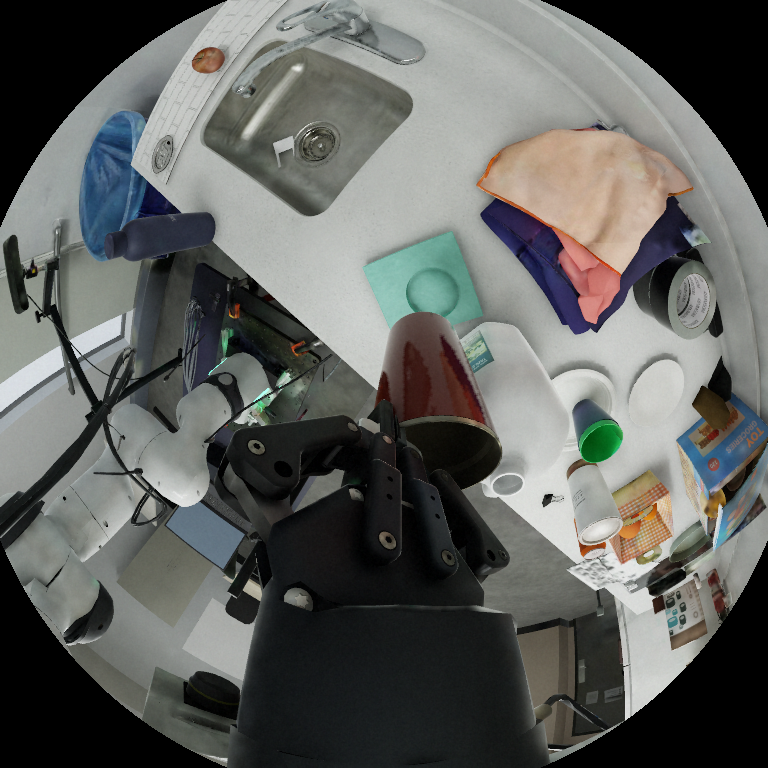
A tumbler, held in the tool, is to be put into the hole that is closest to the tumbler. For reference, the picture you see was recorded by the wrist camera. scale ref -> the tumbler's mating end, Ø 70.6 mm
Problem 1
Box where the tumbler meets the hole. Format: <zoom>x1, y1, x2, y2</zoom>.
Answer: <zoom>250, 210, 570, 530</zoom>
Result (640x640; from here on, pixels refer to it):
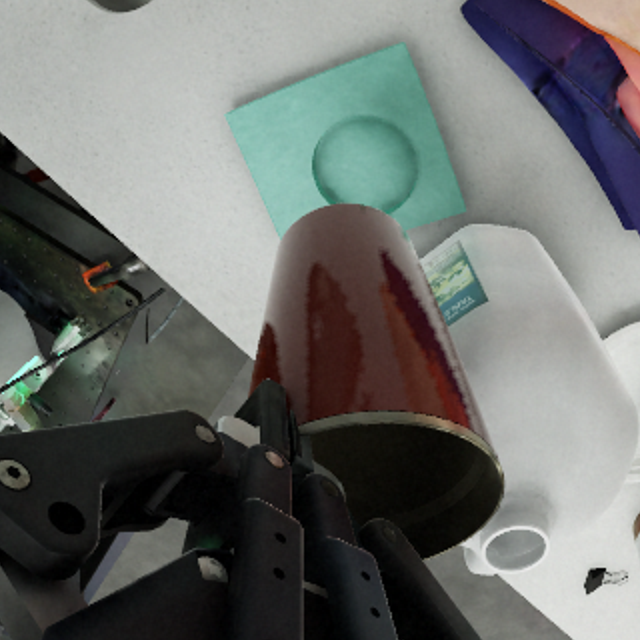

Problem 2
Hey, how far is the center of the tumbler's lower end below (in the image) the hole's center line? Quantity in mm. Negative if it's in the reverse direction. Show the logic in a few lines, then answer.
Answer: Leading end at (344, 263), hole at (364, 167)
Gap along the axis ≈ 142.5 mm
Pushed straight in, it lands at (367, 196)
Its miss has a component of 28.8 px down in the image
Scale that way ≈ 1.35 px/mm
Offset = 28.8 / 1.35 = 21.3 mm
So: 21.3

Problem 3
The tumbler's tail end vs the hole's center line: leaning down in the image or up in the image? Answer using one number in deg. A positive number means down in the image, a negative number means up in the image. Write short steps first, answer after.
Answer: Leading end at (344, 263)
50 mm back along its center line: (351, 328)
If it were straight, that would be at (330, 304)
The difference has a component of 23.3 px down in the image
At about 2.15 px/mm, that's 23.3 / 2.15 = 10.8 mm
Its tail end leans asin(10.8 / 50) = 12° that way, so its leading end points up in the image
So: 12

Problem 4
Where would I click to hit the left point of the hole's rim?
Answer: (312, 164)

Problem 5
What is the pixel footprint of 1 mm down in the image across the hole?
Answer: 1.4

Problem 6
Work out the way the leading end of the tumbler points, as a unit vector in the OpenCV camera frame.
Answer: [0.05, -0.66, 0.75]

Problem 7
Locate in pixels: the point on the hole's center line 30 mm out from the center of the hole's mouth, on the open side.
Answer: (360, 175)
